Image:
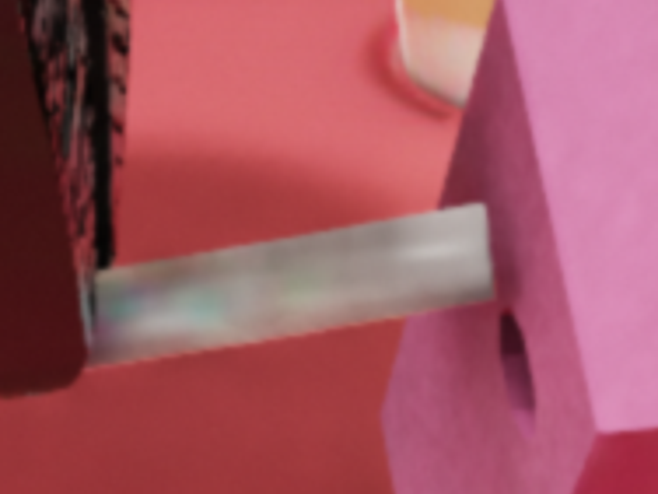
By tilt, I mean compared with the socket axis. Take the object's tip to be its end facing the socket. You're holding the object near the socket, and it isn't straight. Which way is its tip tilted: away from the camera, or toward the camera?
toward
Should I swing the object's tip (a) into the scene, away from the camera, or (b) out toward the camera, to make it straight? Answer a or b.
a
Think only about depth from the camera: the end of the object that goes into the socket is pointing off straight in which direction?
Toward the camera
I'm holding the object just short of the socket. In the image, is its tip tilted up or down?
Up
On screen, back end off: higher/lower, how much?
Lower, 3°
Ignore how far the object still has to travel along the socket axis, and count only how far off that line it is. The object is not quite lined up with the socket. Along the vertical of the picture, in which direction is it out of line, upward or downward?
Upward
